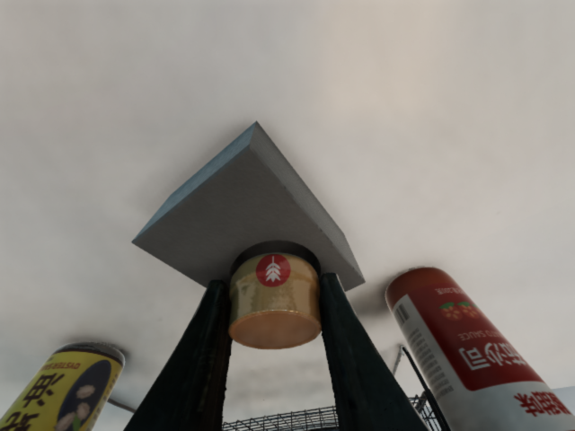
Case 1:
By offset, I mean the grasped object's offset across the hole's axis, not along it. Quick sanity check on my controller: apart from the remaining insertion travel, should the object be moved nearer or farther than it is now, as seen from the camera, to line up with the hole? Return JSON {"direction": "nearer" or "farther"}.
{"direction": "farther"}
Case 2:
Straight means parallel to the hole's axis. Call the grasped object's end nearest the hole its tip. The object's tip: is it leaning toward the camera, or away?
toward
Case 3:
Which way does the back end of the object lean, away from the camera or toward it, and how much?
Away from the camera, 5.1 degrees.
